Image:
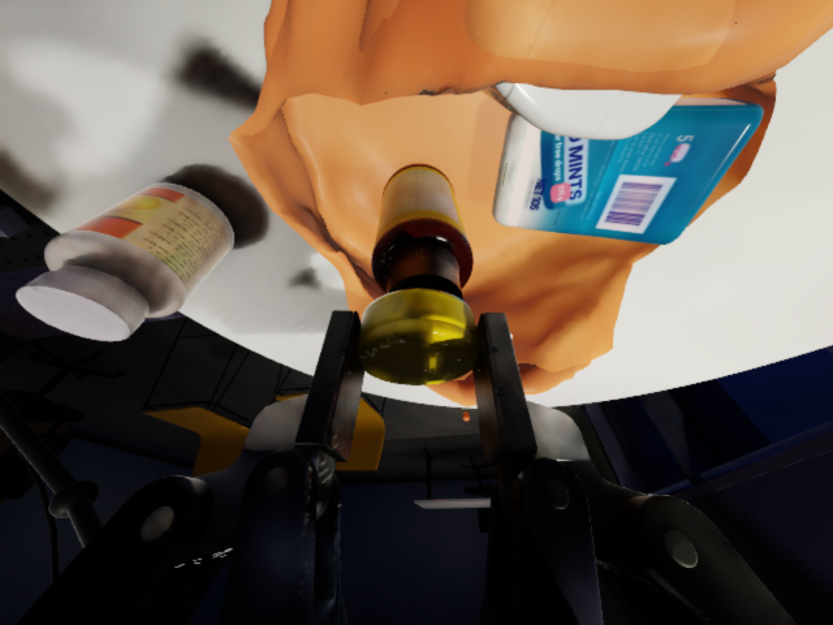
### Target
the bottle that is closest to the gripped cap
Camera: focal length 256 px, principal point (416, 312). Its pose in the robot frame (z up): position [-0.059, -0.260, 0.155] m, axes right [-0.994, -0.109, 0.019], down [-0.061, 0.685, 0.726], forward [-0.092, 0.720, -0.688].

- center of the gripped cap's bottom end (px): (417, 325)
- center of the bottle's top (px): (424, 304)
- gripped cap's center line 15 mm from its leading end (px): (418, 364)
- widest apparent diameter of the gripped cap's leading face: 113 px
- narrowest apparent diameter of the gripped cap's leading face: 63 px
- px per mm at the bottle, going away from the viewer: 1.7
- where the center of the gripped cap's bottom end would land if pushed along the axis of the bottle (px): (416, 293)
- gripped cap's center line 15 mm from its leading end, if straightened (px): (418, 361)

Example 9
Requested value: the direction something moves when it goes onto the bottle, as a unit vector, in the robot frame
[0.00, 0.00, -1.00]

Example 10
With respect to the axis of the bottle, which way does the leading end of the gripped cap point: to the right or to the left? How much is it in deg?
right, 0.7°

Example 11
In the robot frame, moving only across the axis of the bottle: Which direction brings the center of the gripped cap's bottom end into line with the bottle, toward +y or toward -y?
+y

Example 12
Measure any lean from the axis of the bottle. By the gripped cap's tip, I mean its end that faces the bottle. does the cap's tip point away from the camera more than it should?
no

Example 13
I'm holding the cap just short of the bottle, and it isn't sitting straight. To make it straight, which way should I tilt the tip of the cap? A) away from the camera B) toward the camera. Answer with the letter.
A

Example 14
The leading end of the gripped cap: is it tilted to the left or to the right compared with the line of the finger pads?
left

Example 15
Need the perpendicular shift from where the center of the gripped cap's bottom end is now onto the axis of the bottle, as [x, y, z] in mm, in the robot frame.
[-3.9, 6.2, 0.0]

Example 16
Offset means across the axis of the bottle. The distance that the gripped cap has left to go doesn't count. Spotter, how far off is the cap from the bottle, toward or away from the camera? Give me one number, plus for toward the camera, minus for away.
+7 mm

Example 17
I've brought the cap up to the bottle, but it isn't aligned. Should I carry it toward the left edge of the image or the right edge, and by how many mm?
The right edge, 3 mm

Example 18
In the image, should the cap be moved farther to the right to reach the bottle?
Yes

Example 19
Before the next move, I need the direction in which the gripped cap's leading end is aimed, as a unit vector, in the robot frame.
[0.01, -0.12, -0.99]
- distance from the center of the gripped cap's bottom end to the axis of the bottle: 7 mm
